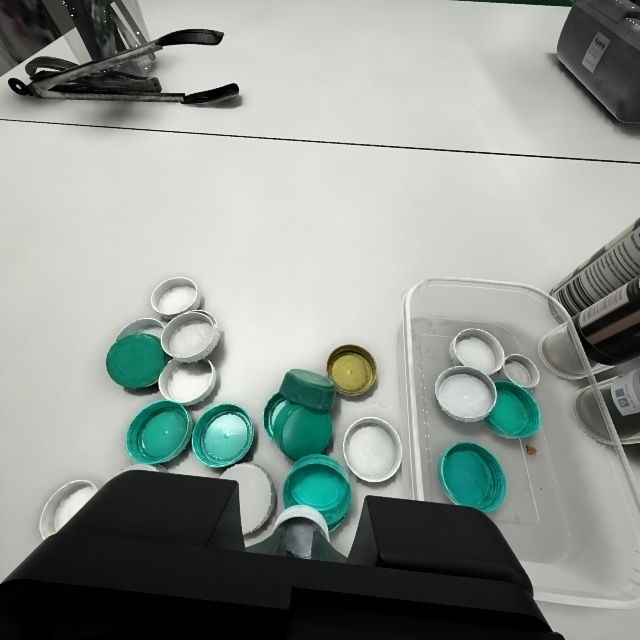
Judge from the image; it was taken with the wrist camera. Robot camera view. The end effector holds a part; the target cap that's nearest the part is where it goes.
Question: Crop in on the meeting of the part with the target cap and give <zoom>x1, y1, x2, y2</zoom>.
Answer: <zoom>240, 440, 390, 590</zoom>
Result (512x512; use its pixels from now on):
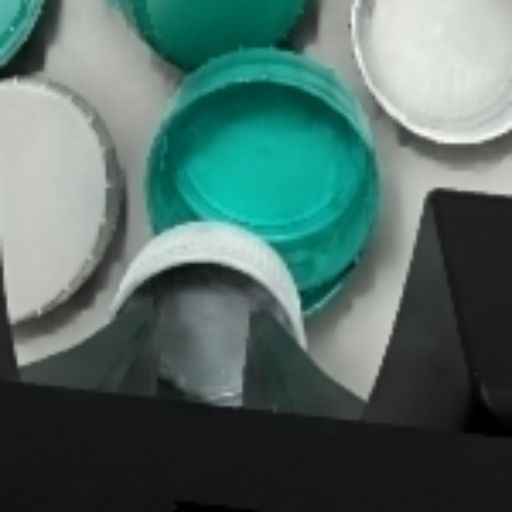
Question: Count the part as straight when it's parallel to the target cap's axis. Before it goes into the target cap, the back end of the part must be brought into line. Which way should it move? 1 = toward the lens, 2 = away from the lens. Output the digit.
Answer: 2
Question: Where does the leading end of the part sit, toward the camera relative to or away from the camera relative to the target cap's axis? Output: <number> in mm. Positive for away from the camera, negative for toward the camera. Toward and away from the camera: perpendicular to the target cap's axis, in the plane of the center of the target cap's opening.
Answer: -2.7
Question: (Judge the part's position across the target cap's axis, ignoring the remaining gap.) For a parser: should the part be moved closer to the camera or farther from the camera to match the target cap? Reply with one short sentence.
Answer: It should be moved farther from the camera.
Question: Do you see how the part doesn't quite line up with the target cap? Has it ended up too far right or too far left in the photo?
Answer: It's ended up too far left.
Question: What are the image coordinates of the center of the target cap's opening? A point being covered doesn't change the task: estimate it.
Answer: (261, 190)
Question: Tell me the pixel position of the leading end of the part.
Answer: (209, 306)
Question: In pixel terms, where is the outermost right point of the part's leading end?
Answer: (300, 320)
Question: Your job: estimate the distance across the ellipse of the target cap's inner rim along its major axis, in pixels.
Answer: 225 px
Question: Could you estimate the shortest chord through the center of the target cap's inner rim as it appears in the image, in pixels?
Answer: 205 px
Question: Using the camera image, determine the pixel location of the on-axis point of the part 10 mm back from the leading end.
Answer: (201, 361)
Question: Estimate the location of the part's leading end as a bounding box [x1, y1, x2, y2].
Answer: [119, 215, 300, 398]
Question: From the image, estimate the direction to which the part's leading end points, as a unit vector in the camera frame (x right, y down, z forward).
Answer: [0.04, 0.02, 1.00]
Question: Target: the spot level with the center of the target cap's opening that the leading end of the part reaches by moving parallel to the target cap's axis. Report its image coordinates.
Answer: (229, 170)
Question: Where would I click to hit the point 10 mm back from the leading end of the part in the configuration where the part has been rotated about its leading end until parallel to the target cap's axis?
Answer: (200, 371)
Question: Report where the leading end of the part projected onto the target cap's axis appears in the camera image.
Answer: (248, 329)
